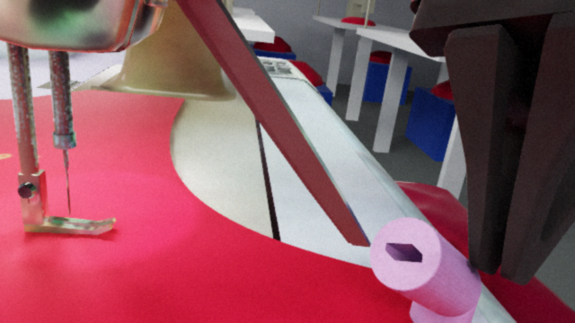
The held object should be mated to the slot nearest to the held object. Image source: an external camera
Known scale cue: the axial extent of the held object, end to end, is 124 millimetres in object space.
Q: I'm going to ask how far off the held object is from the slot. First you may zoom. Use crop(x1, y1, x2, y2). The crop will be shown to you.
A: crop(240, 133, 430, 323)
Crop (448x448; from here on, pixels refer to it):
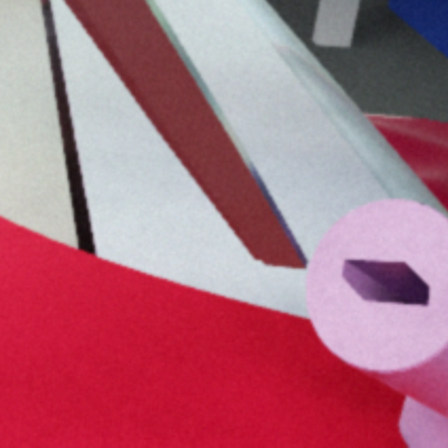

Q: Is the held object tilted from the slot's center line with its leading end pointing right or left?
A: left

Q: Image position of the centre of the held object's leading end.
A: (281,261)

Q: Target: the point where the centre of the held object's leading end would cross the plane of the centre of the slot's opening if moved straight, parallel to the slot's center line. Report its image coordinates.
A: (370,317)

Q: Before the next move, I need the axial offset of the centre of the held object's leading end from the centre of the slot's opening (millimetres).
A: 24 mm

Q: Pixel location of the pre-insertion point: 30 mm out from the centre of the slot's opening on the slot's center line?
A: (272,202)

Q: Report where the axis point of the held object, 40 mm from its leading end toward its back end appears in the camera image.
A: (129,33)

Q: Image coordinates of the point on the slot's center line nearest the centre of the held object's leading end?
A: (298,220)

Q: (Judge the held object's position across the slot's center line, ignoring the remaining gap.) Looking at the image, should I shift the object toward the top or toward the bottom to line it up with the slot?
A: Shift it toward the top of the image.

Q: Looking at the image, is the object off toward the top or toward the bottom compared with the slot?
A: It's off toward the bottom of the image.

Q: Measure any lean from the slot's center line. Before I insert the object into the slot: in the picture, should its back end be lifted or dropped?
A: Dropped

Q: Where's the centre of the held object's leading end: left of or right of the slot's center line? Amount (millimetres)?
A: left, 3 mm

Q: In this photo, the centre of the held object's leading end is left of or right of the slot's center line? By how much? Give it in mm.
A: left, 3 mm

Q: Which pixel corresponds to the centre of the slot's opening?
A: (384,281)
